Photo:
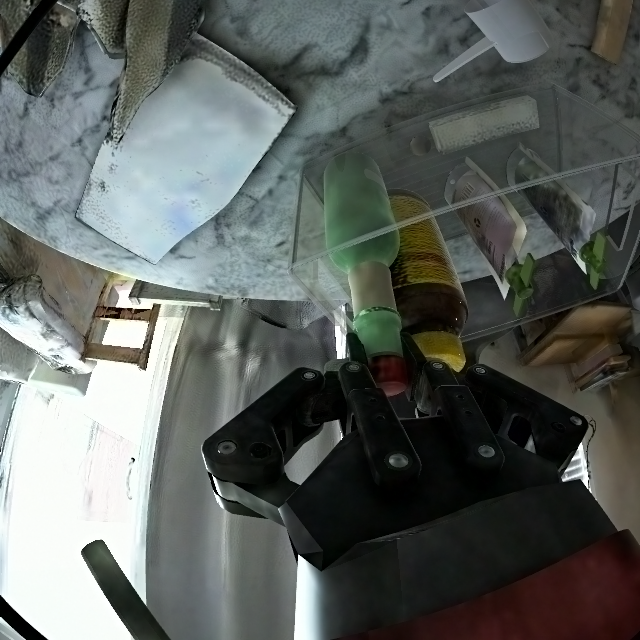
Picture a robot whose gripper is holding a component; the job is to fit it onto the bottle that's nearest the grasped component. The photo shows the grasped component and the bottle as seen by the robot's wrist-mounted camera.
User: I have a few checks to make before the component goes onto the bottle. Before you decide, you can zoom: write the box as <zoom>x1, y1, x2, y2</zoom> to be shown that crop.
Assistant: <zoom>330, 310, 430, 410</zoom>
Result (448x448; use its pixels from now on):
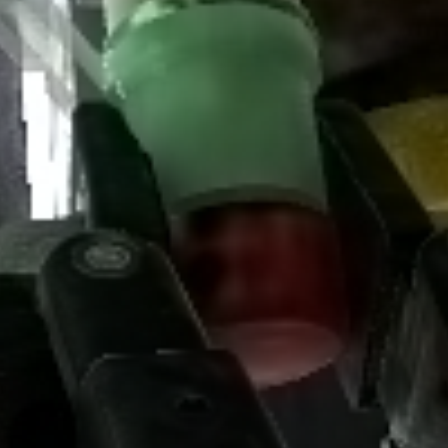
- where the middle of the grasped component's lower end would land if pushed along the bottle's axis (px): (232, 242)
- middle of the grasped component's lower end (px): (233, 247)
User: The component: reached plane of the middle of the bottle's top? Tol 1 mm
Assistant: yes
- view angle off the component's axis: 65.3°
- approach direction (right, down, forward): [-0.01, -0.82, 0.57]
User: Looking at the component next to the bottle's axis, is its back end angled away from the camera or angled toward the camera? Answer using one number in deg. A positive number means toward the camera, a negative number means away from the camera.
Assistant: -0.8
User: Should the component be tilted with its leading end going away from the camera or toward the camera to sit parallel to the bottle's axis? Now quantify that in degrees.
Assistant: away, 0.8°
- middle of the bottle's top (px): (233, 233)
